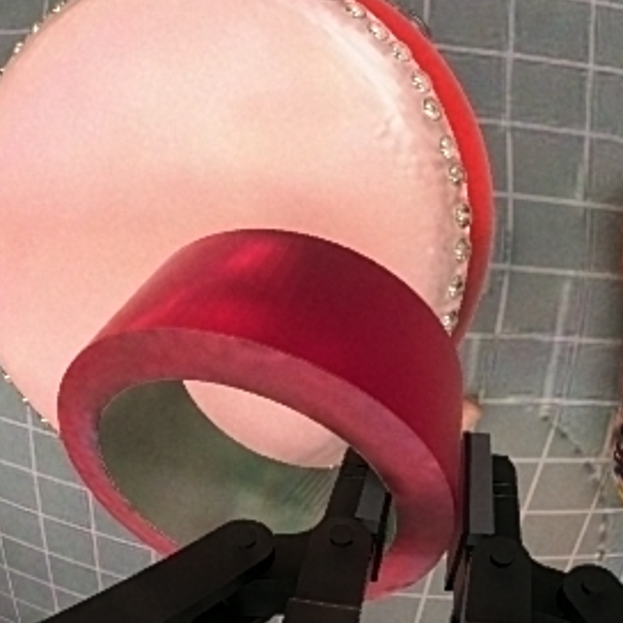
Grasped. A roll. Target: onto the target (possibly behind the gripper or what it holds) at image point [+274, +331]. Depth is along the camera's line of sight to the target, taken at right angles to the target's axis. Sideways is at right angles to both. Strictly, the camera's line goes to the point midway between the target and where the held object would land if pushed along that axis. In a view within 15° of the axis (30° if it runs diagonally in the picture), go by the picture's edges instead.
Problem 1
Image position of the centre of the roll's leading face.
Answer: x=289, y=382

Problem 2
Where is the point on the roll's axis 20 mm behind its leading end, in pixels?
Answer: x=269, y=427

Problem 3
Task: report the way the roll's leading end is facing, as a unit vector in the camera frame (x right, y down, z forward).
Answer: [0.22, -0.40, 0.89]

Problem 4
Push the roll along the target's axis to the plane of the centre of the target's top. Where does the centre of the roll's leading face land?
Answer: x=302, y=356

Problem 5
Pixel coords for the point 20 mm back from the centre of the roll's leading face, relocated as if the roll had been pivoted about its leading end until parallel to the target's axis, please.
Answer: x=276, y=408

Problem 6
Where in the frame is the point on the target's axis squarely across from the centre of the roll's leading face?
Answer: x=257, y=353

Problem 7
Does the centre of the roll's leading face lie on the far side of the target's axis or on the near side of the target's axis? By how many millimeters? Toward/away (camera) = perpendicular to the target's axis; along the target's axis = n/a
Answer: far side, 2.4 mm

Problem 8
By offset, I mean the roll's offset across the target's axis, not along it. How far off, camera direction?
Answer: 2.4 mm too far from the camera.

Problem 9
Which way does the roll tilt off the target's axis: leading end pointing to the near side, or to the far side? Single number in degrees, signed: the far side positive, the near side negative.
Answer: -20

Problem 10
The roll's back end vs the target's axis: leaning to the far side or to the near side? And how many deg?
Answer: far side, 20°

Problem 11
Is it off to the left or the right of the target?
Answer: right

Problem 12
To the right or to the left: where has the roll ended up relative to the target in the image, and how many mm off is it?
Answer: To the right, 12.7 mm
